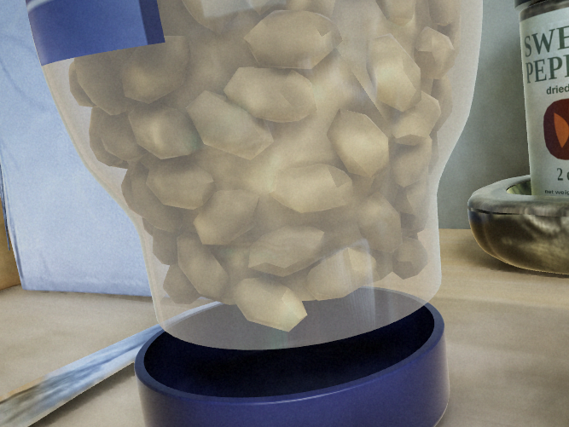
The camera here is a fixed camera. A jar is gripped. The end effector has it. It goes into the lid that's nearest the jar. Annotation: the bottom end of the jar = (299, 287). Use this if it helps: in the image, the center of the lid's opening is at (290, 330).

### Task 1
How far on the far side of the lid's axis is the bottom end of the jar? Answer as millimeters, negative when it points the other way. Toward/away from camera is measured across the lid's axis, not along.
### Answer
1

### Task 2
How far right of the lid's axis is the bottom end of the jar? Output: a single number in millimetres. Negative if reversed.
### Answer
3

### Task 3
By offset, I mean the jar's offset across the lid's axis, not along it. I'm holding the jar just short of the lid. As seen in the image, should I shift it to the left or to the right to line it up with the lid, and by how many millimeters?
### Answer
To the left, 3 mm

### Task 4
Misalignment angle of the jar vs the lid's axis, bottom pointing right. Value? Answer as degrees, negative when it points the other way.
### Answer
0

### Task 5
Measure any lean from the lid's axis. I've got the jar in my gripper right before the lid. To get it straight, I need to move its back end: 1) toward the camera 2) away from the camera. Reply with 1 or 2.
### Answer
2

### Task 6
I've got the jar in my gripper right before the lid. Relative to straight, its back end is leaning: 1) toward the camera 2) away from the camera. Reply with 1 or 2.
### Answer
1

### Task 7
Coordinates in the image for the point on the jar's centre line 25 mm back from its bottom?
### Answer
(283, 174)

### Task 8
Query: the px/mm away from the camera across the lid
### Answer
1.6

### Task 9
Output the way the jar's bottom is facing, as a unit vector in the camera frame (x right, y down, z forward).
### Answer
[0.12, 0.97, 0.22]

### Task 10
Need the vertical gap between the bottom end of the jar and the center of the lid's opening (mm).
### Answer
9

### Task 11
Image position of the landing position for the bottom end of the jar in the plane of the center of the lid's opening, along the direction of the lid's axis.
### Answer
(304, 326)

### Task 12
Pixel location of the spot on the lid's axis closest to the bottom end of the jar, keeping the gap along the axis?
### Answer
(285, 291)
